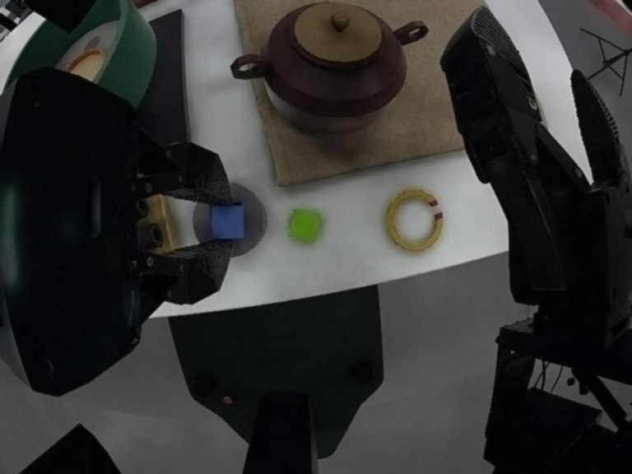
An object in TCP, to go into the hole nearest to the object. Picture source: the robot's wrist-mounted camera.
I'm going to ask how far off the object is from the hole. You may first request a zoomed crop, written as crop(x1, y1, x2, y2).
crop(170, 180, 270, 280)
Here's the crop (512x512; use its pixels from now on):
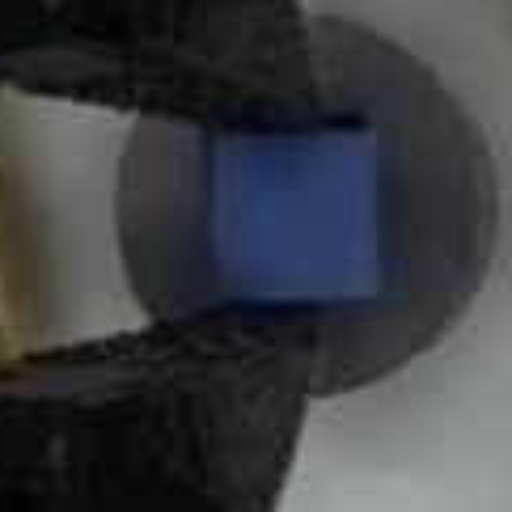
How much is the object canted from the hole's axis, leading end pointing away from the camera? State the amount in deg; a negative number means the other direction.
12
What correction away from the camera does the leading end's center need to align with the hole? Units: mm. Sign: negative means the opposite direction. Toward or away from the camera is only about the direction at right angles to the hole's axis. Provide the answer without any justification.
3.6
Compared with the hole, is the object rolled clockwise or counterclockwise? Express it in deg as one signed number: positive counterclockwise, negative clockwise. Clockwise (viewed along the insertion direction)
-5
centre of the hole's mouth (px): (290, 206)
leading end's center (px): (300, 216)
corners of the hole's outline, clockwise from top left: (202, 133), (363, 110), (381, 282), (220, 301)
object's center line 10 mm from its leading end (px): (295, 216)
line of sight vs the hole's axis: 16°
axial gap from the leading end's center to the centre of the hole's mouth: 6.8 mm
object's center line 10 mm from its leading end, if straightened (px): (282, 216)
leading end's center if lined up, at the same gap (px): (278, 206)
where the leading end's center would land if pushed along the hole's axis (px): (311, 217)
